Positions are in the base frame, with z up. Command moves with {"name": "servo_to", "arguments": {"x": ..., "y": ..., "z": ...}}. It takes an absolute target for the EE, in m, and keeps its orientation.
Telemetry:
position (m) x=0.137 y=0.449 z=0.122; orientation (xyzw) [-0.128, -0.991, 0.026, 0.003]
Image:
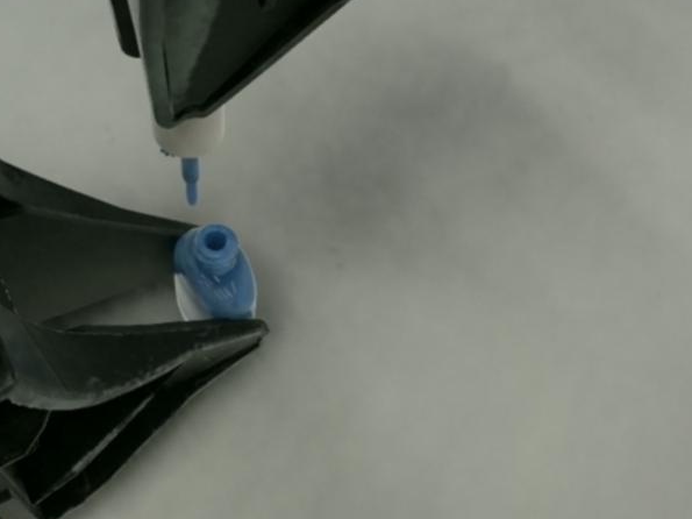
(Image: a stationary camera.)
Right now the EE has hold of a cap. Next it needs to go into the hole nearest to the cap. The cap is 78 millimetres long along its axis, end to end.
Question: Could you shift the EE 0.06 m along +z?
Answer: {"name": "servo_to", "arguments": {"x": 0.137, "y": 0.449, "z": 0.182}}
